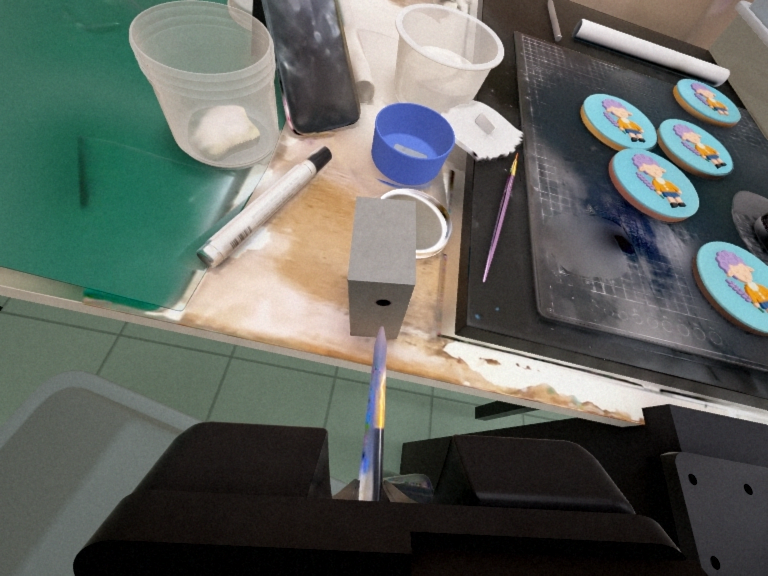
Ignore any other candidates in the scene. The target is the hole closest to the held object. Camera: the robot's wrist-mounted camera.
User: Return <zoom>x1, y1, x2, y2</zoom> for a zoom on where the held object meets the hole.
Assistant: <zoom>310, 260, 460, 410</zoom>
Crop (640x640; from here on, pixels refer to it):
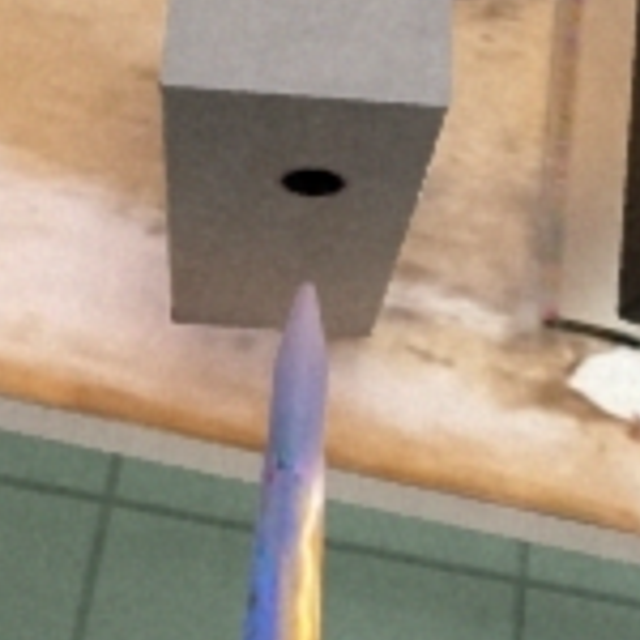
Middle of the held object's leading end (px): (306, 286)
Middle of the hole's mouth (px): (312, 182)
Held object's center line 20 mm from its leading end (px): (295, 445)
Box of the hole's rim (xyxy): [281, 168, 344, 196]
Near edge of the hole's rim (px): (313, 168)
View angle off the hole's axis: 65°
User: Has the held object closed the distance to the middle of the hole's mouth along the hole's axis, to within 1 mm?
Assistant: No
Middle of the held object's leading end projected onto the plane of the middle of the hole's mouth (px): (312, 167)
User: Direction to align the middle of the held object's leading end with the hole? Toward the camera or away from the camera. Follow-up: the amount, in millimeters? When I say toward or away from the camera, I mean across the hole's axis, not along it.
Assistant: 5 mm away
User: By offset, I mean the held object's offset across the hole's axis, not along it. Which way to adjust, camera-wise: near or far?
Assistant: Far.
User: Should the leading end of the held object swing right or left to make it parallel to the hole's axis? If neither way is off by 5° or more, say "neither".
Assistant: neither
